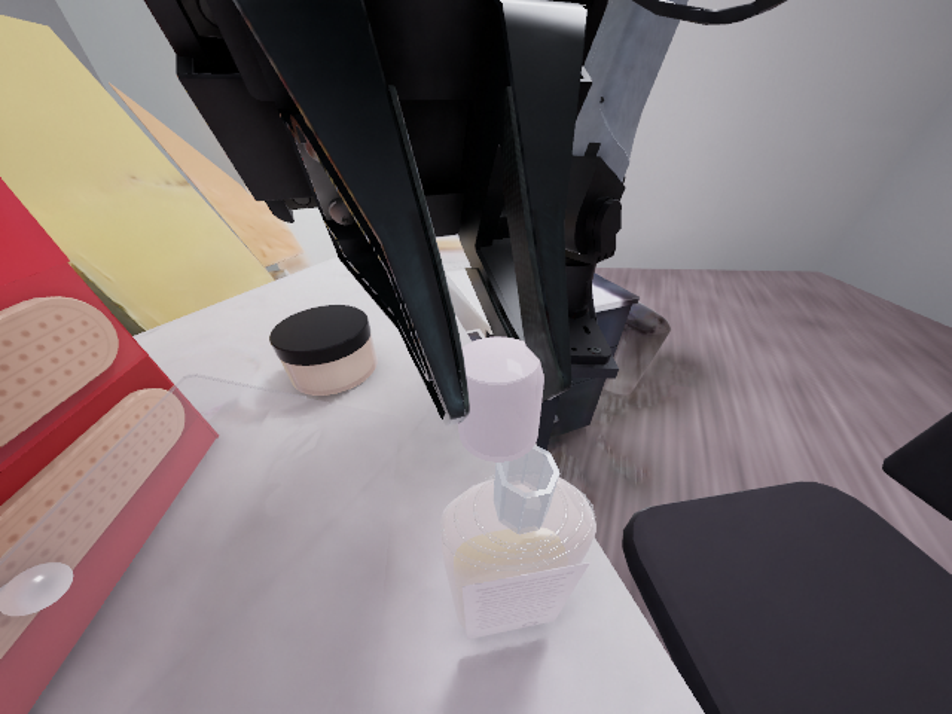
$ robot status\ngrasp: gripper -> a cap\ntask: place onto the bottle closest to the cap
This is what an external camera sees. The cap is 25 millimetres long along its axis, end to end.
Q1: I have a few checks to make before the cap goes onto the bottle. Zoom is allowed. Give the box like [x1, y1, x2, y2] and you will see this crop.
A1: [370, 330, 580, 540]
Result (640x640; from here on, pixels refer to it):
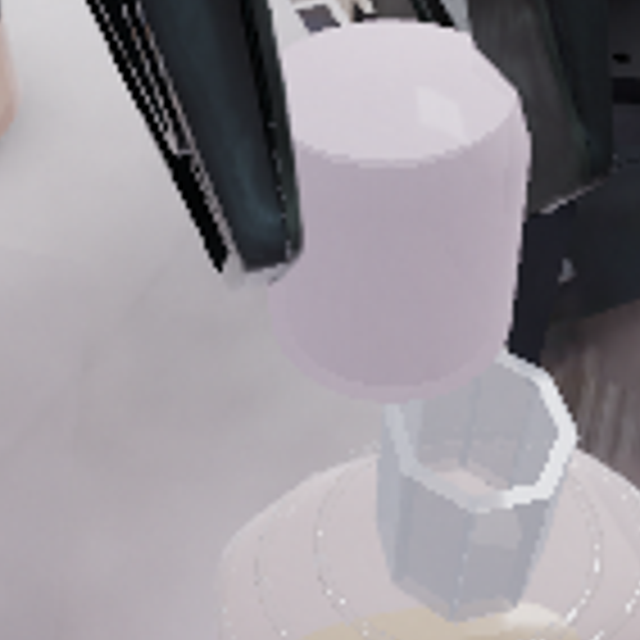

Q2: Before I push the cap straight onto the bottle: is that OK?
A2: No. Tilt the cap's tail end 4° right and 4° closer to the camera, pivoting on its lower end. Move the cap 9 mm right and 5 mm closer to the camera. Then slide it straight on.
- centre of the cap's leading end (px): (389, 302)
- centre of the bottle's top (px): (479, 419)
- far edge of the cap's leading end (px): (404, 223)
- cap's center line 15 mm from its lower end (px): (387, 167)
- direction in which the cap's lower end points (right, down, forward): [0.05, 0.84, 0.53]
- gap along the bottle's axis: 7 mm
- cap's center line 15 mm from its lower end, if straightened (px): (397, 177)
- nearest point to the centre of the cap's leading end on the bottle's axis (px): (488, 370)
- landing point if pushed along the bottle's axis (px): (386, 352)
